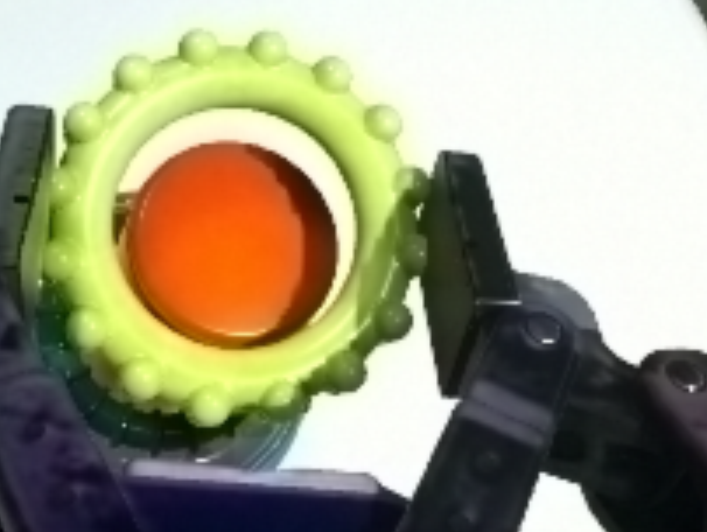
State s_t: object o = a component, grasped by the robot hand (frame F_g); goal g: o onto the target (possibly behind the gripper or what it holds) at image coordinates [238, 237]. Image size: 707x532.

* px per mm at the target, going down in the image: 5.2
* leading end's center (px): (231, 233)
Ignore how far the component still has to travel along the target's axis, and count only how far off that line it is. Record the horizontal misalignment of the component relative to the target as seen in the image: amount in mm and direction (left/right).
3 mm left
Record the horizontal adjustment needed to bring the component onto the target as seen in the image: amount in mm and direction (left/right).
3 mm right
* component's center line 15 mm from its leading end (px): (241, 220)
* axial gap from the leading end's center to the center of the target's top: 8 mm
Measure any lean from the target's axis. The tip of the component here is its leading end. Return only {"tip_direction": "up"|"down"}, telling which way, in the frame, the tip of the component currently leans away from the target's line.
{"tip_direction": "up"}
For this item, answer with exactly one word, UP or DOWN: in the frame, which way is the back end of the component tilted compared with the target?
DOWN
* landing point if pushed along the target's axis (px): (222, 245)
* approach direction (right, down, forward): [-0.24, 0.30, 0.92]
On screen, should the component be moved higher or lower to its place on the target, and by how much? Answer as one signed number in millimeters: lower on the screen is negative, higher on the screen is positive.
+2 mm
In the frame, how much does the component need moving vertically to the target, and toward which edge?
2 mm, toward the top edge
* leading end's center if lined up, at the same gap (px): (248, 224)
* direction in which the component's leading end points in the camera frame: [-0.13, 0.15, 0.98]
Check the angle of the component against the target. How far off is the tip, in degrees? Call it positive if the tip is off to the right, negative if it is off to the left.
+6.1°
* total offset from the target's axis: 4 mm
